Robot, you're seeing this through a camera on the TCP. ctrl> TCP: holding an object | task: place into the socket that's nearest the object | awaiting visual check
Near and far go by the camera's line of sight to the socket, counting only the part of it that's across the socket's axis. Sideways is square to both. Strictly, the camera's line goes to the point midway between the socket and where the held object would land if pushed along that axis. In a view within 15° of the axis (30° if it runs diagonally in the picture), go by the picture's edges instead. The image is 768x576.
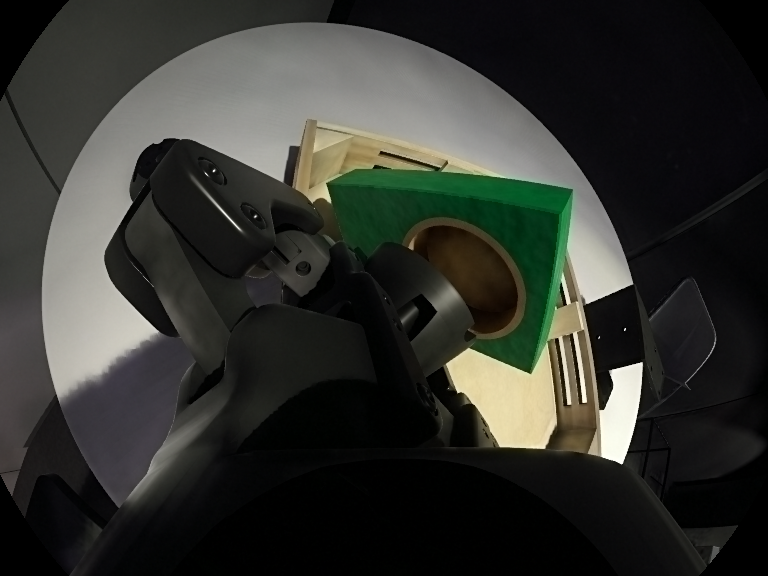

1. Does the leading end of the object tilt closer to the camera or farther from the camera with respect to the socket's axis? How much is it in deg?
14° closer
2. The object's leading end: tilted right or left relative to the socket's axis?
right
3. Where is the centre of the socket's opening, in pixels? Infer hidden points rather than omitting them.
(457, 284)
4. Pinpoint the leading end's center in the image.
(422, 298)
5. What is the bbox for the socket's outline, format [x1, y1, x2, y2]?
[406, 225, 517, 333]
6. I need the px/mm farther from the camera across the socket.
1.4
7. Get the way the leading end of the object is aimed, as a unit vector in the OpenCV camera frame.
[0.72, -0.63, 0.29]
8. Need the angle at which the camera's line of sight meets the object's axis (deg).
69
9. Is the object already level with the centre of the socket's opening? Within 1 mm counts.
no
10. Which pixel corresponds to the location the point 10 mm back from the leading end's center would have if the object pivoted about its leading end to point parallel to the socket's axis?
(409, 311)
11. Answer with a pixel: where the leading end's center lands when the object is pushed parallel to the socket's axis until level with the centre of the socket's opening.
(444, 275)
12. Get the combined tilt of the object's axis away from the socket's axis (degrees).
14
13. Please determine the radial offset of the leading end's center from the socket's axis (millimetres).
8.1
